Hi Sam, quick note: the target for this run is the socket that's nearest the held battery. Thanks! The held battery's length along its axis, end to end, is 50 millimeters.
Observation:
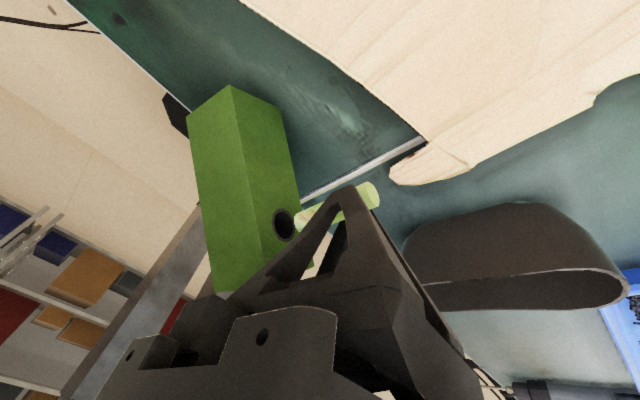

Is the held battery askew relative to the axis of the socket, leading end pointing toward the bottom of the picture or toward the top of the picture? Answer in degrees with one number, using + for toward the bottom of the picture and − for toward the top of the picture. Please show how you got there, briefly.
Leading end at [300, 224]
50 mm back along its center line: [374, 193]
If it were straight, that would be at [377, 203]
The difference has a component of 10.9 px toward the top of the picture
At about 1.96 px/mm, that's 10.9 / 1.96 = 5.6 mm
Its tail end leans asin(5.6 / 50) = 6° that way, so its leading end points toward the bottom of the picture
Answer: 6
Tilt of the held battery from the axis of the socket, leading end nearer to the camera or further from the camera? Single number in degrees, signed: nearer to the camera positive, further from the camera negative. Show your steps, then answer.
If it were straight, the held battery would be seen about 54° from end-on
It's seen about 55° from end-on
Its tail end leans 55 - 54 = 1° further from the camera, so its leading end points nearer to the camera
Answer: 1
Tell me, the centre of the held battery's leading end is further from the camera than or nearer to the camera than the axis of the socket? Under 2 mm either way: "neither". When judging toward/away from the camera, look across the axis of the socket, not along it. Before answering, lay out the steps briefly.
Leading end at [300, 224], socket at [284, 225]
Gap along the axis ≈ 7.3 mm
Pushed straight in, it lands at [291, 227]
Its miss has a component of 6.2 px further from the camera
Scale that way ≈ 1.04 px/mm
Offset = 6.2 / 1.04 = 6.0 mm
Answer: further
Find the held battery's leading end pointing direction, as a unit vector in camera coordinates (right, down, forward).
[-0.80, 0.37, 0.48]
